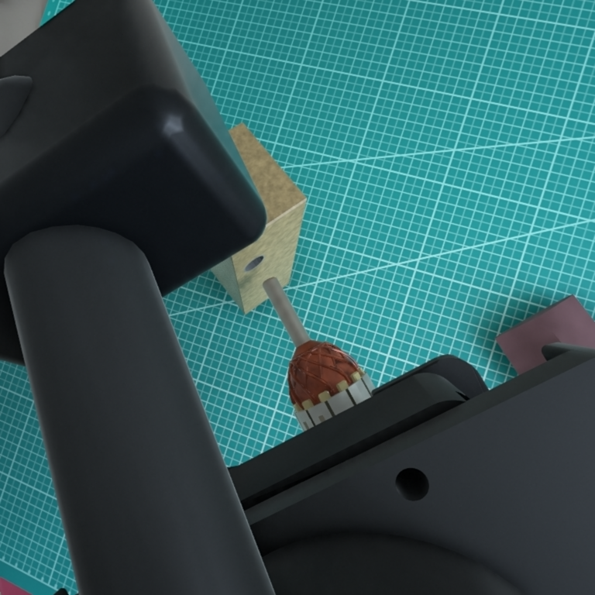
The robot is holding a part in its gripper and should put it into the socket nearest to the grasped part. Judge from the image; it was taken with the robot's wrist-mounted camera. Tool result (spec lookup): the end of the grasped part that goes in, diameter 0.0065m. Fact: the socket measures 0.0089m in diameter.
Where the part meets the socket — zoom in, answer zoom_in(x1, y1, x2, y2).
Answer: zoom_in(200, 220, 340, 360)
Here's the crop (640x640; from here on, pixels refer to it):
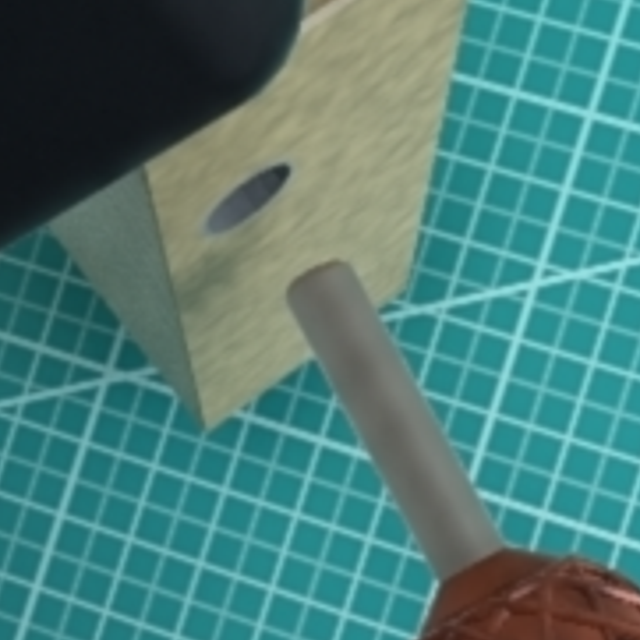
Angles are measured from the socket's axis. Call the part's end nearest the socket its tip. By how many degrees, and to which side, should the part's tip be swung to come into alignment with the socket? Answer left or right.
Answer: 9 degrees, left
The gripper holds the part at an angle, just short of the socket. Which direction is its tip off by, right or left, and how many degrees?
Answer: Right, 9 degrees
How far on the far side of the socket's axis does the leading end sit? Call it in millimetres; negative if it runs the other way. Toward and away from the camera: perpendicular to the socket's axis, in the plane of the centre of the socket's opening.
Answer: 3.9
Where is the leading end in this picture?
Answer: (313, 273)
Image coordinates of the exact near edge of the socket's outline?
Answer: (238, 186)
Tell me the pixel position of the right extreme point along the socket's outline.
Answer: (290, 166)
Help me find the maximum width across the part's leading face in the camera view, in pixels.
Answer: 77 px
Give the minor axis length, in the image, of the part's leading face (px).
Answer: 16 px
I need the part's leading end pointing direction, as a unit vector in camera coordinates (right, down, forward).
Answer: [-0.48, -0.87, 0.13]
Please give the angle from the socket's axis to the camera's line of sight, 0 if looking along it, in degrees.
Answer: 73°
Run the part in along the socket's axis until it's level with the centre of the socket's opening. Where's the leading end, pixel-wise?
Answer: (260, 206)
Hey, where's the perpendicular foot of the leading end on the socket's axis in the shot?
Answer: (302, 268)
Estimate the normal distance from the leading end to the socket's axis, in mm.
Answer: 3.9 mm
